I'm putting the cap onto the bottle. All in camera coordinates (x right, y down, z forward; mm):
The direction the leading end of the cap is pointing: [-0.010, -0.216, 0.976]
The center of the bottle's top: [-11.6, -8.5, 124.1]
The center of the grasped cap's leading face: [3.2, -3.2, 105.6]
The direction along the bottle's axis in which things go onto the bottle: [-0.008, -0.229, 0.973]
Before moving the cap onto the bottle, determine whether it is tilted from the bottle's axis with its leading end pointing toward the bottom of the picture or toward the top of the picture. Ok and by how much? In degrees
down, 1°

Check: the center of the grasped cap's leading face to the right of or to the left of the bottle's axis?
right

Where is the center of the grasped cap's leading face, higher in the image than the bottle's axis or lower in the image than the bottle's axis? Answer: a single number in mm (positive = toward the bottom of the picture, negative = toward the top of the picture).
+1
